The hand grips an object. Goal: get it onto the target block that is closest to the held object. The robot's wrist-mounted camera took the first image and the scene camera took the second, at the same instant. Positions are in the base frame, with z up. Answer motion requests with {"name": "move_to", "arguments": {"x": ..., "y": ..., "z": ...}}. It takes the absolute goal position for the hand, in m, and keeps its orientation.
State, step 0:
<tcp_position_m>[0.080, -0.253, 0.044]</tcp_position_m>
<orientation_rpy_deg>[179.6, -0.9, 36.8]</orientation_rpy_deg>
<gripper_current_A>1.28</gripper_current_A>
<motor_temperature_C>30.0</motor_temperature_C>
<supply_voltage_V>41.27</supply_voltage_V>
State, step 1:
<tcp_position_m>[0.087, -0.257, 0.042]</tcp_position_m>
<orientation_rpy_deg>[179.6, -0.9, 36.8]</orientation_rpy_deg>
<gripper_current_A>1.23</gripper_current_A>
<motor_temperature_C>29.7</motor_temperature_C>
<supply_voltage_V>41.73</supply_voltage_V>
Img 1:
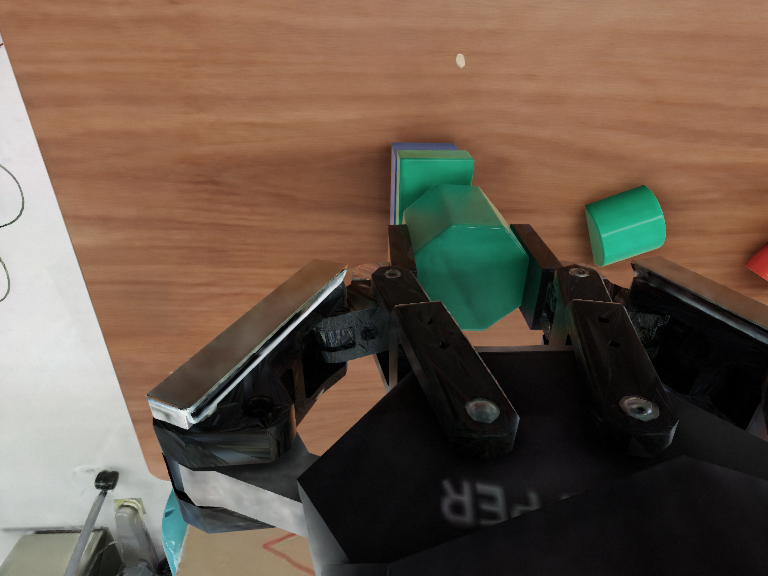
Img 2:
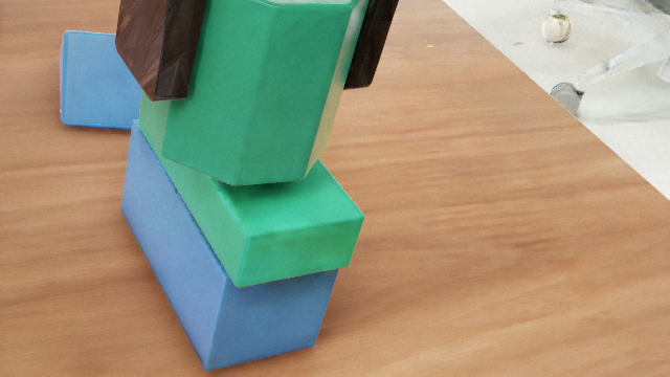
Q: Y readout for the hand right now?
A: -0.257 m
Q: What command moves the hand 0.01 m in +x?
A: {"name": "move_to", "arguments": {"x": 0.097, "y": -0.257, "z": 0.042}}
